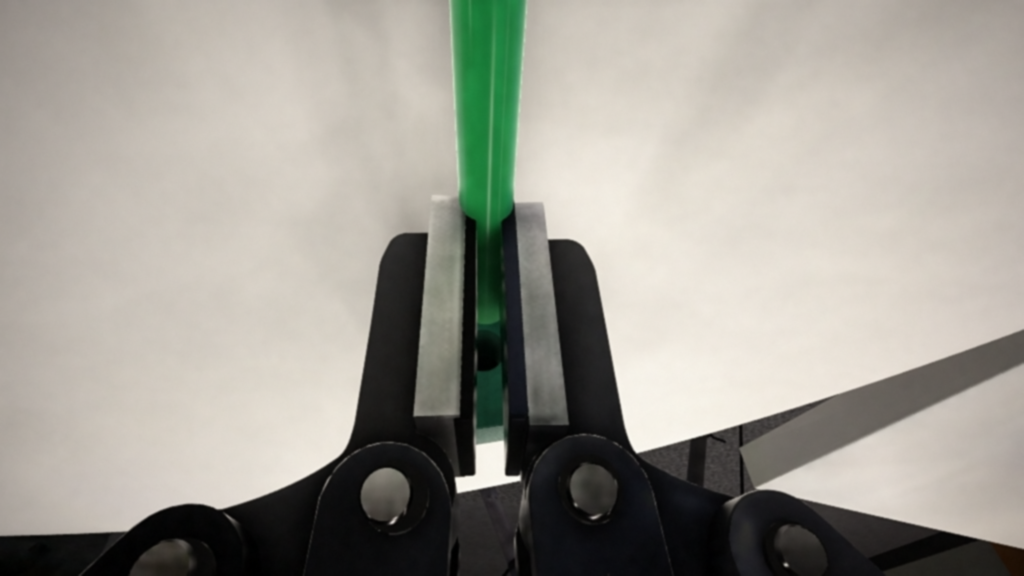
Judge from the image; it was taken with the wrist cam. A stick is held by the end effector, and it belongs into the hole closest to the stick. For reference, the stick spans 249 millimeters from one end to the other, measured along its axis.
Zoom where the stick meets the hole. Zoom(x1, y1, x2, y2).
zoom(390, 200, 590, 400)
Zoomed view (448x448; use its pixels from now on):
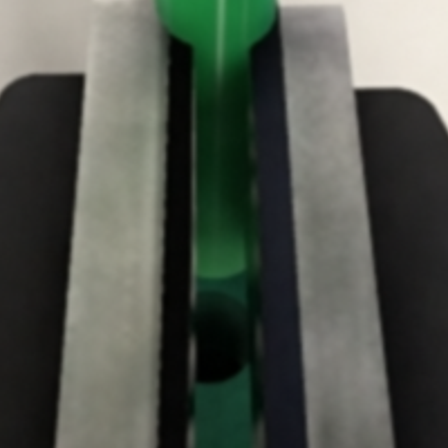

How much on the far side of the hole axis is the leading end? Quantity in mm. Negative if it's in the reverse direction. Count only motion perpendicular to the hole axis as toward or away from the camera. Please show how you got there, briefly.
Leading end at (213, 239), hole at (206, 336)
Gap along the axis ≈ 22.9 mm
Pushed straight in, it lands at (211, 313)
Its miss has a component of 23.0 px to the far side
Scale that way ≈ 9.37 px/mm
Offset = 23.0 / 9.37 = 2.5 mm
Final answer: 2.5

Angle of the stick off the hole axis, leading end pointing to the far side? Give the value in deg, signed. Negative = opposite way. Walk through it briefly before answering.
If it were straight, the stick would be seen about 20° from end-on
It's seen about 36° from end-on
Its rear end leans 36 - 20 = 16° to the far side, so its leading end points to the near side
Final answer: -16
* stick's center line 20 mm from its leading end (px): (219, 75)
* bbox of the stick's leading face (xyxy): [166, 202, 260, 278]
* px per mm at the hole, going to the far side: 9.4
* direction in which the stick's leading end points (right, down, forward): [-0.06, 0.61, 0.79]
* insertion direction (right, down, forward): [-0.06, 0.37, 0.93]
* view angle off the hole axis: 15 deg
